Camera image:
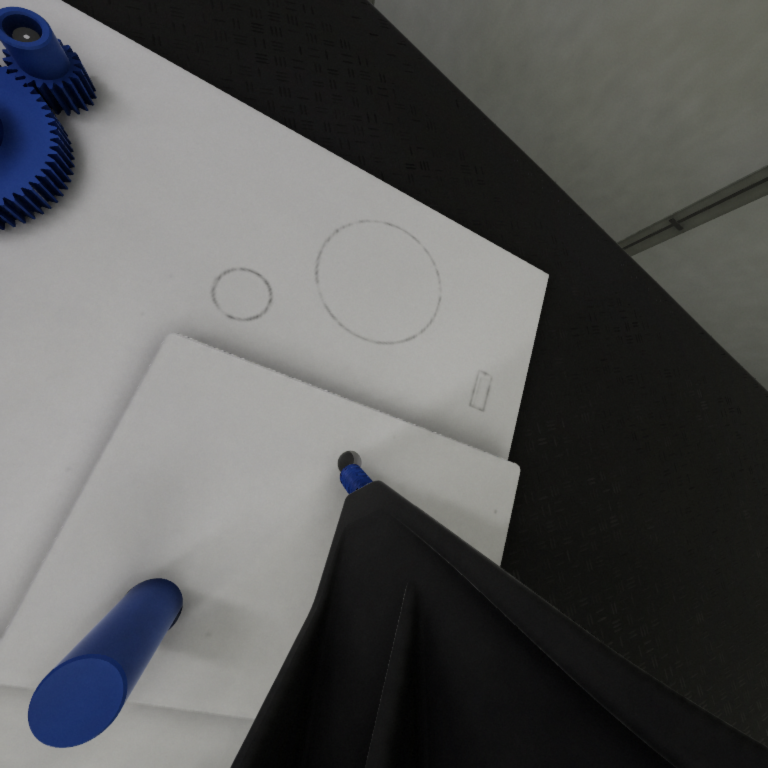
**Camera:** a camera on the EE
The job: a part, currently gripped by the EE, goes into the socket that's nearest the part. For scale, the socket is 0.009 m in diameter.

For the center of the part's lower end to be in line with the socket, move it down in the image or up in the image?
Up
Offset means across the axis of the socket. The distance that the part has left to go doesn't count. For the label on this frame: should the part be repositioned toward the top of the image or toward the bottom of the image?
Top
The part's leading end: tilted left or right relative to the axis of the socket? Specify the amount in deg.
7° left
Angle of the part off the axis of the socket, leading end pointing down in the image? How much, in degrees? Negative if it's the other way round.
-17
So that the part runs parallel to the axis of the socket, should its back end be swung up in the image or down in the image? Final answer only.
Up
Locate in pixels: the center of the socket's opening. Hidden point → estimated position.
[349, 463]
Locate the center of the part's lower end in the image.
[350, 474]
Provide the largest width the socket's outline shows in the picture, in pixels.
25
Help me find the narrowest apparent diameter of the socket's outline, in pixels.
23
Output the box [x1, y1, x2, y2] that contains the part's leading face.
[339, 463, 362, 486]
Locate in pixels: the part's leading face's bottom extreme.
[349, 486]
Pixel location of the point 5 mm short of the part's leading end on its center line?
[355, 480]
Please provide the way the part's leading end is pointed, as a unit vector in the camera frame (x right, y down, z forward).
[-0.40, -0.14, 0.91]
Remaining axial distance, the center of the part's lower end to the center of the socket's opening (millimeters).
Unclear when looking along the axis: roughly 6 to 20 mm. A side view would help.
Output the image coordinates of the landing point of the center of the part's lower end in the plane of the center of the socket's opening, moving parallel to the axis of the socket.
[344, 471]
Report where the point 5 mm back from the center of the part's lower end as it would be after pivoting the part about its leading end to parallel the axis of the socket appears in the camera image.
[353, 476]
